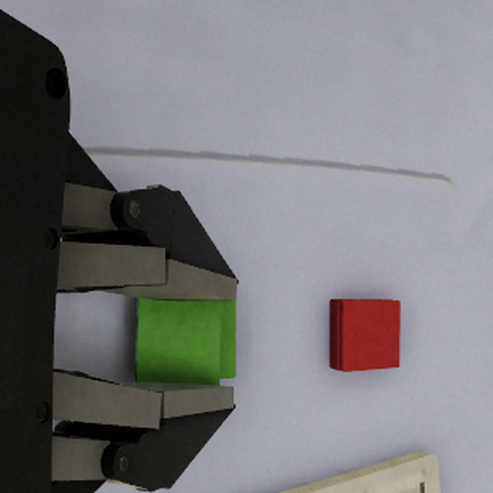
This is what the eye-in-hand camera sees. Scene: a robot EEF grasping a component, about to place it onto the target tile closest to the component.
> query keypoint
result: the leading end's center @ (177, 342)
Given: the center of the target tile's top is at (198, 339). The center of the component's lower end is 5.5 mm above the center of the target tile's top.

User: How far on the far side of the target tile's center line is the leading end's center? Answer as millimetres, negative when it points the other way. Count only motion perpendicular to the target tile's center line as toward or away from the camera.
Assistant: -8
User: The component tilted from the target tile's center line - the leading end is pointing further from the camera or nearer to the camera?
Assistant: further
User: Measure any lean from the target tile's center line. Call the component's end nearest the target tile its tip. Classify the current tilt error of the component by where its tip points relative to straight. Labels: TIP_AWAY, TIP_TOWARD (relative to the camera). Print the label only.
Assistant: TIP_AWAY
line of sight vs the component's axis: 9°
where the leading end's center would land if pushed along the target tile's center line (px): (172, 340)
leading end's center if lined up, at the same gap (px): (204, 340)
